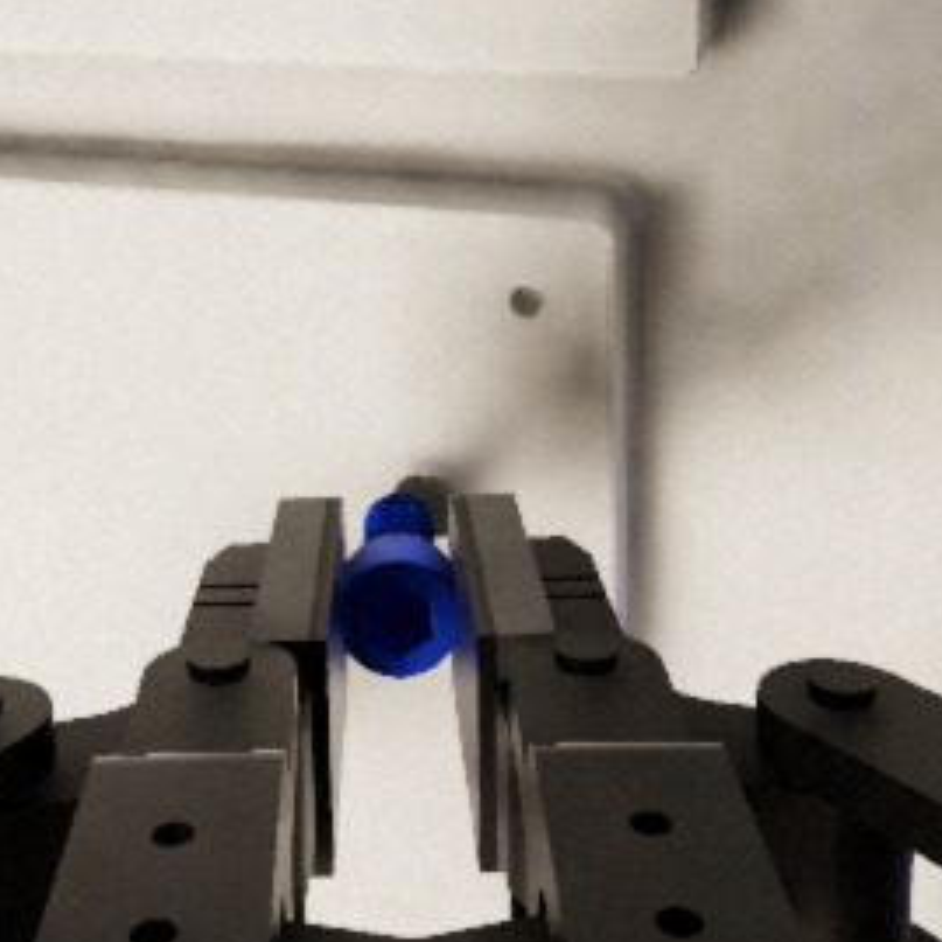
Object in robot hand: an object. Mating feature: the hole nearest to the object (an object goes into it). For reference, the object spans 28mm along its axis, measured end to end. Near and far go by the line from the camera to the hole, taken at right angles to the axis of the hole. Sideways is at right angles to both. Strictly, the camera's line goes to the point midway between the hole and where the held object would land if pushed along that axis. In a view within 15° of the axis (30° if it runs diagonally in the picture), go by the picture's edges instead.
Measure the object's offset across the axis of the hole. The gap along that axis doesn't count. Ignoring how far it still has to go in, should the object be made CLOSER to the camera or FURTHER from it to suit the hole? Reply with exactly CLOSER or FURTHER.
CLOSER
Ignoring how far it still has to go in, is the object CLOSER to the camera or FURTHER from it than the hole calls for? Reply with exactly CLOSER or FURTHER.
FURTHER
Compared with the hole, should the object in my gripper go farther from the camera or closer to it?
It should go closer to the camera.
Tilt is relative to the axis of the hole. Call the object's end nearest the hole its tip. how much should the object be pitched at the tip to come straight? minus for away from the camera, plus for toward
+22.7°
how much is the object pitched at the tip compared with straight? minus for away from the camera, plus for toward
-22.7°
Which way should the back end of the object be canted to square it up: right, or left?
It should be canted left.
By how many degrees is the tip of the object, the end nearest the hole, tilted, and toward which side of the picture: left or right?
9.9° to the left
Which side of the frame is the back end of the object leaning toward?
Right
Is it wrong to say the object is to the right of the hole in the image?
Yes
